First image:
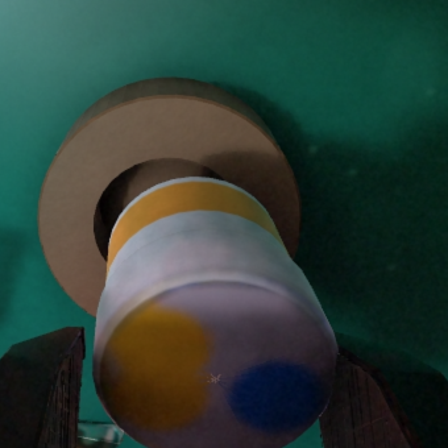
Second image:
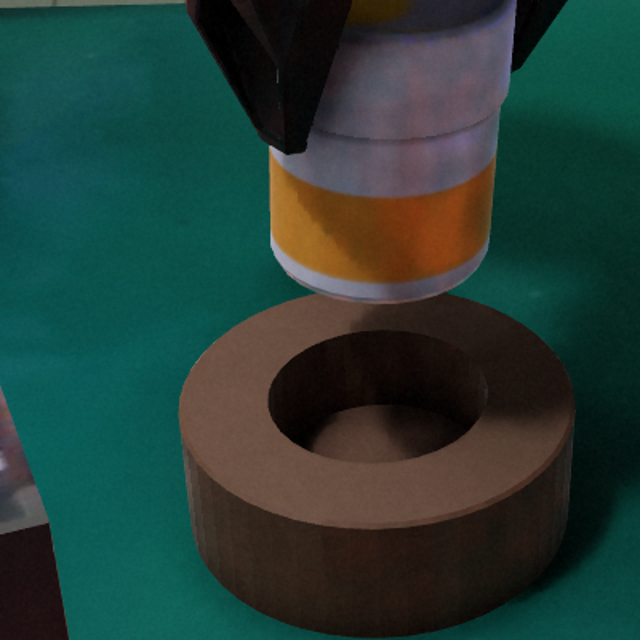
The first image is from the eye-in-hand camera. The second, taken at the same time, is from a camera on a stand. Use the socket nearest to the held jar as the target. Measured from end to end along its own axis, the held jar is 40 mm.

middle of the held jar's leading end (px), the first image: (192, 250)
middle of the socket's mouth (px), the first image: (167, 227)
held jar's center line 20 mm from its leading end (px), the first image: (199, 305)
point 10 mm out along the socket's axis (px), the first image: (167, 245)
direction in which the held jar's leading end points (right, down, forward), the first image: [0.06, -0.43, 0.90]
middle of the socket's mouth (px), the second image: (378, 392)
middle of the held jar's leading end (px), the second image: (380, 245)
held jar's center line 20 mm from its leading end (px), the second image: (383, 120)
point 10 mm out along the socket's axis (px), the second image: (377, 337)
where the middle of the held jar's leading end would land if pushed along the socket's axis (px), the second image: (382, 368)
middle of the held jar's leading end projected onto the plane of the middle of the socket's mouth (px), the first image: (188, 209)
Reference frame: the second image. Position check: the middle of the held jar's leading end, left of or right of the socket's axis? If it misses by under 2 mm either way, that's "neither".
neither
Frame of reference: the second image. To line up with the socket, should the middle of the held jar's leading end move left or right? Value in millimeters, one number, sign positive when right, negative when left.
-0.7
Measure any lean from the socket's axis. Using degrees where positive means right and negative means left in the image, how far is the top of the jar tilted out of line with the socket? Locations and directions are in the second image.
2°
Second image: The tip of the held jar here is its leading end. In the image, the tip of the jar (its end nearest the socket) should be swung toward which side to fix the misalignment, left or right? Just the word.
right
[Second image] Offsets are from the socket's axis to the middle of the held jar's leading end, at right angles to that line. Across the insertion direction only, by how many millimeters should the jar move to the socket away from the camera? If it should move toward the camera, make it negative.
-6.2 mm
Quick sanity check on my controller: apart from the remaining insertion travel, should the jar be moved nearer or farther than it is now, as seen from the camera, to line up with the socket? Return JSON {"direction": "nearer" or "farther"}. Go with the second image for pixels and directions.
{"direction": "nearer"}
